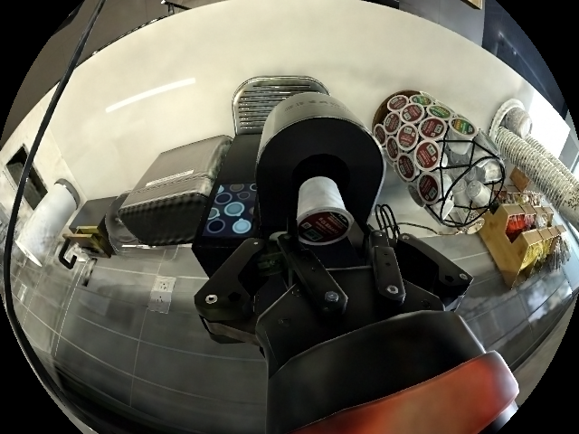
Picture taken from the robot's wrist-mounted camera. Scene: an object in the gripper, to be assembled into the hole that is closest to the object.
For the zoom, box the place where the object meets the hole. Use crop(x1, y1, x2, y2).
crop(270, 100, 390, 220)
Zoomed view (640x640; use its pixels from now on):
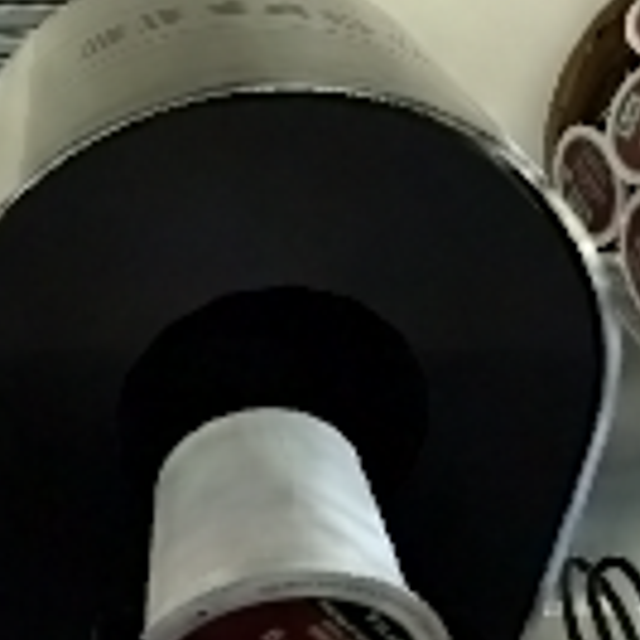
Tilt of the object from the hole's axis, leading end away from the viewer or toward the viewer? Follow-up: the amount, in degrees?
3.8° toward
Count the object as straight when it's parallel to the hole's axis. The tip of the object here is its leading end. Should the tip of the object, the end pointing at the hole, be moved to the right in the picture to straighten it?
No
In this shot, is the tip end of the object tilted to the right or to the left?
It's tilted to the right.
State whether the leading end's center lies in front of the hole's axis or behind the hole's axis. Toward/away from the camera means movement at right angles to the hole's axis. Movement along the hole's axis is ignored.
Behind
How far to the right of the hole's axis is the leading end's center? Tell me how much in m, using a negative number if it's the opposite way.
-0.0049
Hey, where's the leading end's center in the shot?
[257, 481]
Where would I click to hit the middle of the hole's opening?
[274, 426]
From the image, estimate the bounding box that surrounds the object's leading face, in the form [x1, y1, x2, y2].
[158, 403, 355, 550]
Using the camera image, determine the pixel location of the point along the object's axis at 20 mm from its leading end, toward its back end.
[269, 564]
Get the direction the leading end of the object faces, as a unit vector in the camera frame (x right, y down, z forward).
[0.00, -0.77, 0.64]
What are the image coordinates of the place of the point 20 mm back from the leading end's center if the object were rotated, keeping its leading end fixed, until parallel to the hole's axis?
[273, 558]
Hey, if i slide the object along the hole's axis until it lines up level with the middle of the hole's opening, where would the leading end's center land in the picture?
[255, 472]
